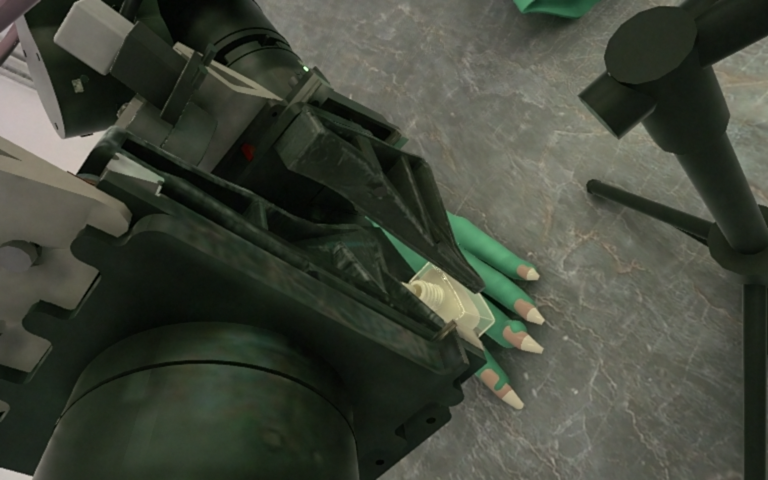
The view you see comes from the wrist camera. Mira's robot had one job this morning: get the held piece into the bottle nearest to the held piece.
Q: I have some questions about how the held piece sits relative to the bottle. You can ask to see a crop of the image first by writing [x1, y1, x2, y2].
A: [380, 230, 480, 330]
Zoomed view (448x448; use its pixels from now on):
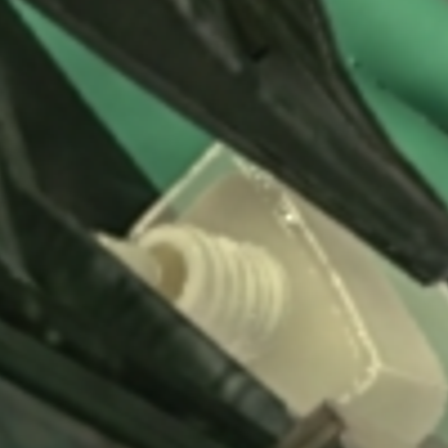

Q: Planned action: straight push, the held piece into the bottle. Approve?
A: Yes. It's lined up and straight, so slide it straight in.
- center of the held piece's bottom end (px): (154, 274)
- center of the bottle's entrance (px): (160, 275)
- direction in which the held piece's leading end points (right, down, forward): [0.67, 0.30, 0.68]
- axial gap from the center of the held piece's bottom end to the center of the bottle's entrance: 1 mm
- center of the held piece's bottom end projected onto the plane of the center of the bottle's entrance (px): (161, 277)
